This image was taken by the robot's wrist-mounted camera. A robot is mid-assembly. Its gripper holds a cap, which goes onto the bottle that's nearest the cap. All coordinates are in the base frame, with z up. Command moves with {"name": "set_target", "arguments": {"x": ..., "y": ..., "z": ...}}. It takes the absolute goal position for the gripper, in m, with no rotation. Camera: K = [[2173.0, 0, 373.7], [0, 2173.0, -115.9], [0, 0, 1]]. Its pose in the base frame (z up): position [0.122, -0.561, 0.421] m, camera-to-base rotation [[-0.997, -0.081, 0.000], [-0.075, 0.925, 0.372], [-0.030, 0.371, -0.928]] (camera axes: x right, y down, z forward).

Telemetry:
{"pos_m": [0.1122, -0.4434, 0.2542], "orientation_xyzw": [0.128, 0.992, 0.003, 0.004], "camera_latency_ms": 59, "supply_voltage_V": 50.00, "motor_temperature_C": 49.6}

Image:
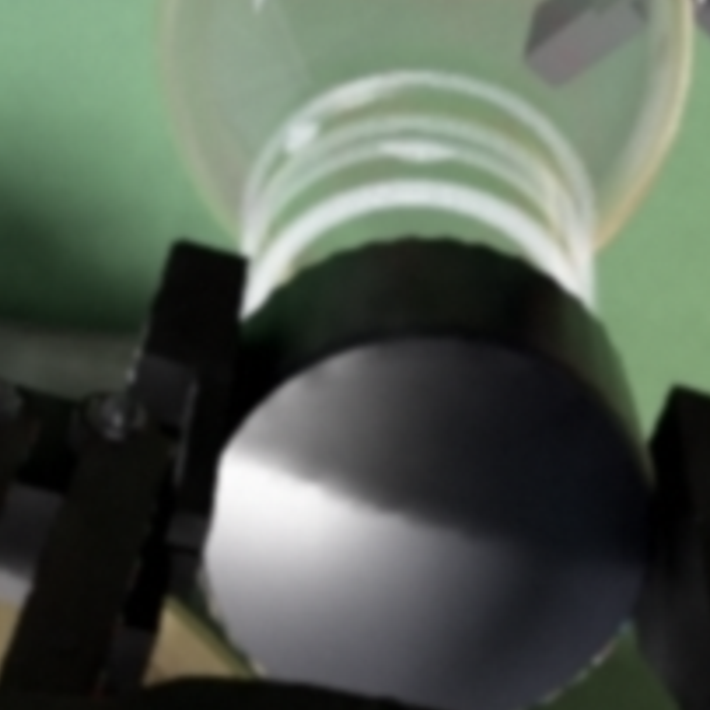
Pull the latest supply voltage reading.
50.00 V
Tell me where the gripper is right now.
[0.1122, -0.4434, 0.2542]
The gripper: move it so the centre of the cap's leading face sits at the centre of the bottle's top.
{"name": "set_target", "arguments": {"x": 0.1132, "y": -0.4494, "z": 0.2483}}
